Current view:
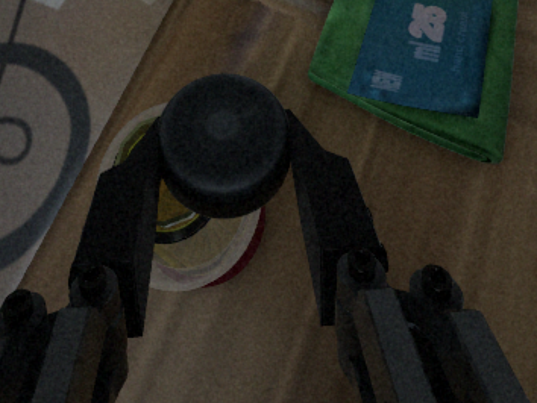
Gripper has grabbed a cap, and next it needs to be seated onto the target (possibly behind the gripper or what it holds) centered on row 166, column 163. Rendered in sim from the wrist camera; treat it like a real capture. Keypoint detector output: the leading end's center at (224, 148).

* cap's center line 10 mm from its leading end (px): (223, 130)
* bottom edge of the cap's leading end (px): (223, 220)
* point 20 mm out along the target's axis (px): (155, 157)
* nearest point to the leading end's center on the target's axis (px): (154, 156)
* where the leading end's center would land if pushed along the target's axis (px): (226, 159)
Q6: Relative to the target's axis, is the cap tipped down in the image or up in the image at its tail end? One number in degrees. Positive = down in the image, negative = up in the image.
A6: -19
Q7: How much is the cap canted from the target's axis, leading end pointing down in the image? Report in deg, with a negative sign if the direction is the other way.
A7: 19
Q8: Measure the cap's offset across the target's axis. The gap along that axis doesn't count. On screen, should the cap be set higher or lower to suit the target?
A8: lower
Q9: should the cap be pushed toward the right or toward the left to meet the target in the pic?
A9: toward the left
